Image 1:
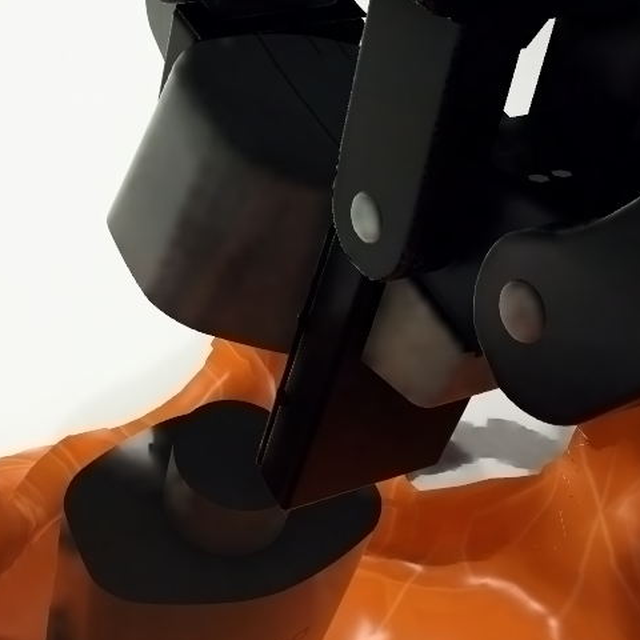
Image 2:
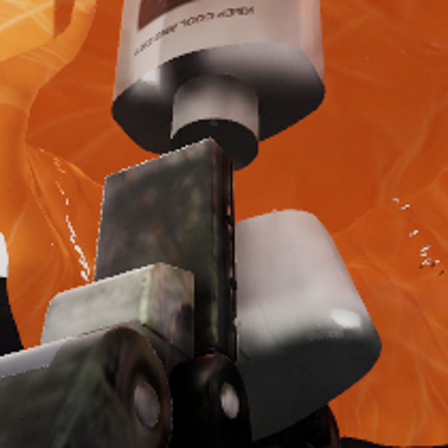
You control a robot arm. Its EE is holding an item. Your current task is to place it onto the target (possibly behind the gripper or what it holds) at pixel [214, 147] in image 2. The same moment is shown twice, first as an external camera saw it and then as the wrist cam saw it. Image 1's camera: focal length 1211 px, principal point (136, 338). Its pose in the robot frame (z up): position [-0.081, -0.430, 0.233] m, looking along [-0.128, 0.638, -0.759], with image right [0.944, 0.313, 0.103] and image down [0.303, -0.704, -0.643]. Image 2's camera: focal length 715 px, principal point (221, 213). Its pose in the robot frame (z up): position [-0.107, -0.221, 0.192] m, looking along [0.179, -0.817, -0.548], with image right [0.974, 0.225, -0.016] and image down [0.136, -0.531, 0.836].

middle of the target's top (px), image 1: (238, 453)
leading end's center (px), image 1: (293, 267)
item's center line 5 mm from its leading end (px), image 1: (312, 233)
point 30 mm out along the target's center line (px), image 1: (282, 305)
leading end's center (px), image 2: (212, 293)
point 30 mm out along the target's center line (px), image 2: (211, 279)
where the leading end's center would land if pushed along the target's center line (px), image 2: (216, 140)
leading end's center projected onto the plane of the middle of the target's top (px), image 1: (242, 439)
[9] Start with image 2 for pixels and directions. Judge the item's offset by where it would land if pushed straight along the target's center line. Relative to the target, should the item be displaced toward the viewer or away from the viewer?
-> Away from the viewer
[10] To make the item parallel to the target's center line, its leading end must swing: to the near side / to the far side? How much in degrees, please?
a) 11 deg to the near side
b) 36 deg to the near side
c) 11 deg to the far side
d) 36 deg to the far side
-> a
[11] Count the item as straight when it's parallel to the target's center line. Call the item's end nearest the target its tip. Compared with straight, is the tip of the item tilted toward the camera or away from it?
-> The tip is tilted 11° away from the camera.
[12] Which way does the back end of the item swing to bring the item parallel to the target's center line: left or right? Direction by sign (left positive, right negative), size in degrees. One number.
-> 14
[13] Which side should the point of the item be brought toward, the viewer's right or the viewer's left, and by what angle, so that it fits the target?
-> The viewer's right, 14°
